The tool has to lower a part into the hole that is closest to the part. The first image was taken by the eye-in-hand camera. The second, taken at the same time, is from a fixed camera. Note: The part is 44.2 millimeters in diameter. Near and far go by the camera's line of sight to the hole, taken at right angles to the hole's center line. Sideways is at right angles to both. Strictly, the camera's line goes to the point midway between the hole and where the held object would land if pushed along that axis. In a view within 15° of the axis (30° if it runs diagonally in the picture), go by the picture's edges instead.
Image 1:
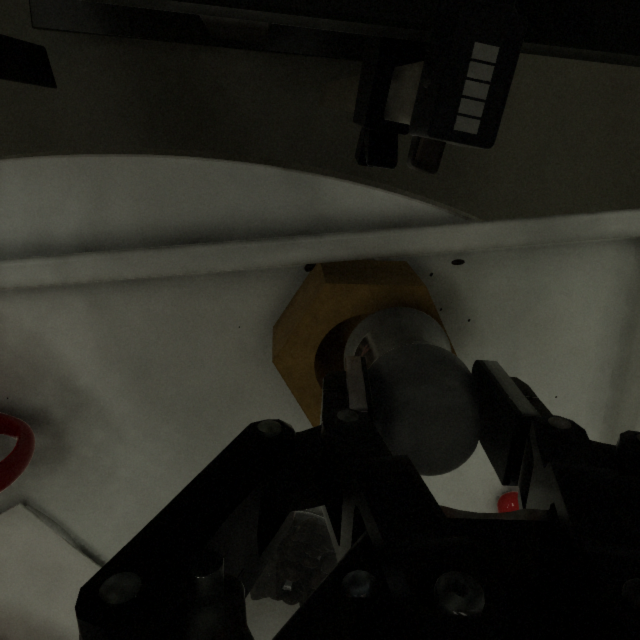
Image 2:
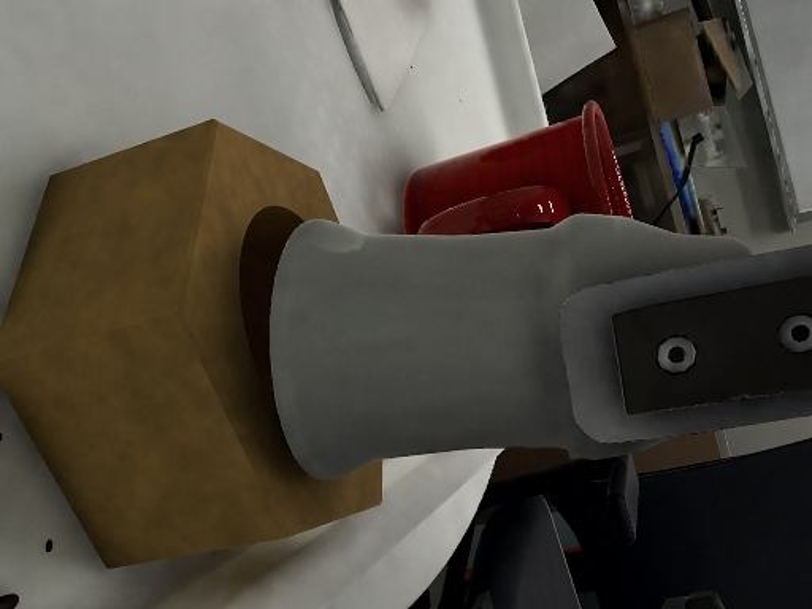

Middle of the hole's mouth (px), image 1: (368, 363)
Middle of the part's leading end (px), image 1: (396, 358)
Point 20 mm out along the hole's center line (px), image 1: (376, 387)
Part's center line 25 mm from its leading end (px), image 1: (406, 379)
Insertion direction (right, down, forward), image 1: [-0.08, -0.40, 0.91]
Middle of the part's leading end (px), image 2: (318, 348)
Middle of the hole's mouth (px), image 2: (306, 326)
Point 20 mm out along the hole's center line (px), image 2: (405, 301)
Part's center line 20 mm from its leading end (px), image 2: (432, 343)
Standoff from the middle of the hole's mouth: 6 mm
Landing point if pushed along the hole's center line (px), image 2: (286, 356)
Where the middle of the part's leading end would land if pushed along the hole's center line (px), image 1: (393, 351)
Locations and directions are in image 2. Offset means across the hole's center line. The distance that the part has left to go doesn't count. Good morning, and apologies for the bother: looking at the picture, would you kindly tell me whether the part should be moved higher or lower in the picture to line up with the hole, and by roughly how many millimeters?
Higher, by 4 mm
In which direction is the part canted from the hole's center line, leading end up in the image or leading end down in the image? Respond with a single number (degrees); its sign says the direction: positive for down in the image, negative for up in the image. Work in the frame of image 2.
-10
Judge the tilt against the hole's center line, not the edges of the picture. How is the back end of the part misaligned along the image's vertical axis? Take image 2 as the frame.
Tilted down
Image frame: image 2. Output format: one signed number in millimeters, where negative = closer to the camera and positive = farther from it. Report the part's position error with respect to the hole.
-11
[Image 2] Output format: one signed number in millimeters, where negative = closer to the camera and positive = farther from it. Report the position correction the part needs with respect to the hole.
11
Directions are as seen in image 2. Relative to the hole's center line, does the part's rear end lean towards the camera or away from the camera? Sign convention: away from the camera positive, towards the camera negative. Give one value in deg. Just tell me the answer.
4
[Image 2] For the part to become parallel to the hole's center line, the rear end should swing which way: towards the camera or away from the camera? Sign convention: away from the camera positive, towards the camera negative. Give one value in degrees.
-4
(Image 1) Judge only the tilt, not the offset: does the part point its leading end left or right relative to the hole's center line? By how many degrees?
1 degree right
